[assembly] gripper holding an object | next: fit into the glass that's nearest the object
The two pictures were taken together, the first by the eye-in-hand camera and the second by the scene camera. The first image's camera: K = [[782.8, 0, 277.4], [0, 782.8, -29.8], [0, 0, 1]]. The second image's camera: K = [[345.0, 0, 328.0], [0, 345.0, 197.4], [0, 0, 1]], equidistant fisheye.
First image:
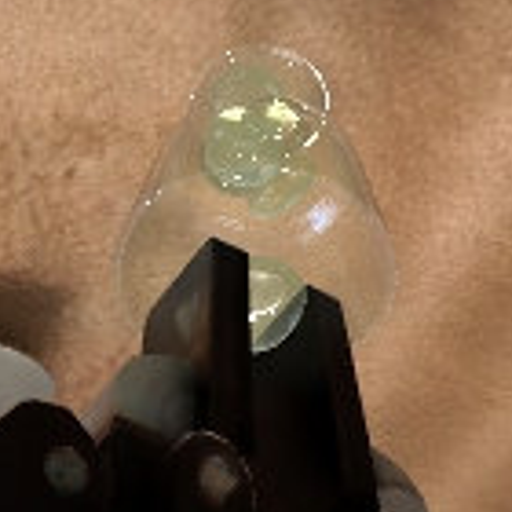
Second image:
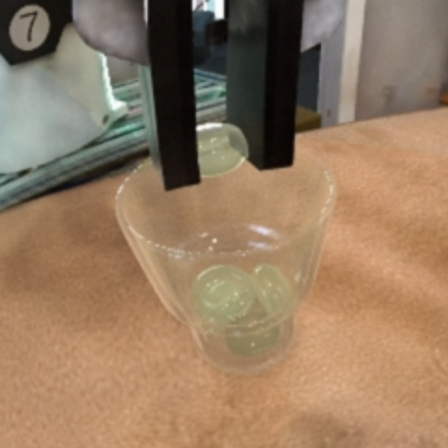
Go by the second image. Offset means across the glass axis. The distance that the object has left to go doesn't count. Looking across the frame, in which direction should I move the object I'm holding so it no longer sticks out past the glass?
To the right.
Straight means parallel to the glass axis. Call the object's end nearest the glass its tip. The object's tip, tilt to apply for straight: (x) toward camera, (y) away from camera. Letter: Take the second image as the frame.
y
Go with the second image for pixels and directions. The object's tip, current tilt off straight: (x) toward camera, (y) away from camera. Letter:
x
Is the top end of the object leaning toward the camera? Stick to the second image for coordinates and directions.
No
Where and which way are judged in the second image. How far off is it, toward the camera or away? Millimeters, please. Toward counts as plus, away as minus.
-1.1 mm
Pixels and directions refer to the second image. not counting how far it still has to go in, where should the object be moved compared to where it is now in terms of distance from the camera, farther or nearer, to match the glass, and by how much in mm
nearer, 1.1 mm
